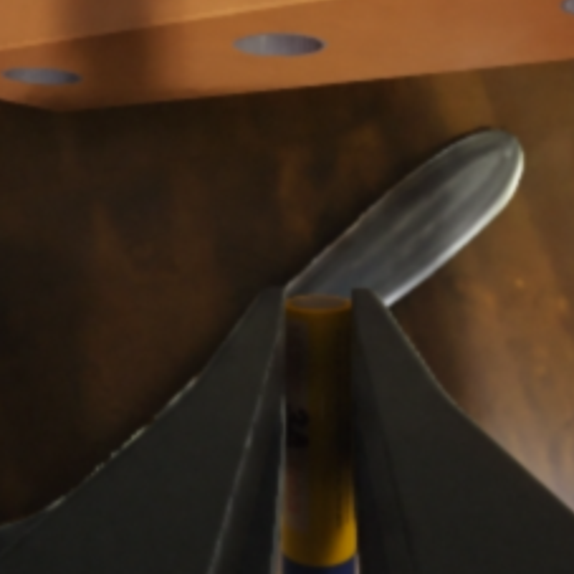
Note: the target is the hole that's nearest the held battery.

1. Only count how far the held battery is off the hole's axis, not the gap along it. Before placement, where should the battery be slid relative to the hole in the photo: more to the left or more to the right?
It should be slid more to the left.
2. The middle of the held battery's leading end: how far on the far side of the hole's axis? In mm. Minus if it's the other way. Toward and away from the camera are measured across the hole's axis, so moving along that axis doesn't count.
5.3
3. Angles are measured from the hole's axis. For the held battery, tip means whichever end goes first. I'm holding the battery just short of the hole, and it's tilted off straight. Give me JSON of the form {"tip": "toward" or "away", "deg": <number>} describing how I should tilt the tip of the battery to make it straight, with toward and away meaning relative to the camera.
{"tip": "away", "deg": 9.9}
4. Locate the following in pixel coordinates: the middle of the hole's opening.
[280, 45]
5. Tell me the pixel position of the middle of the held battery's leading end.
[317, 301]
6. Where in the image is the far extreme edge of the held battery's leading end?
[317, 293]
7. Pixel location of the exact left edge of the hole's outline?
[237, 45]
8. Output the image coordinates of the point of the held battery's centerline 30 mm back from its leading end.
[318, 522]
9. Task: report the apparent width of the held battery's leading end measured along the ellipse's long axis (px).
74 px
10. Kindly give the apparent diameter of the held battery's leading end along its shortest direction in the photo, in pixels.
17 px
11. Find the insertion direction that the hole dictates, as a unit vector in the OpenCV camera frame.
[0.00, -0.98, 0.20]
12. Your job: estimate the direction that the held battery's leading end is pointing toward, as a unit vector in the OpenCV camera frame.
[0.00, -1.00, 0.02]
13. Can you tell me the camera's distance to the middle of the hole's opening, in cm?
11.6 cm
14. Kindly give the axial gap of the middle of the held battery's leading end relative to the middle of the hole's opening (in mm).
35.0 mm
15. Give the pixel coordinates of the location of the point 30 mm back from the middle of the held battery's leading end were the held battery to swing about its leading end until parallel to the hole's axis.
[318, 538]
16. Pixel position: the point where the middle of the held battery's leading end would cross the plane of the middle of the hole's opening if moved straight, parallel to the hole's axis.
[317, 54]
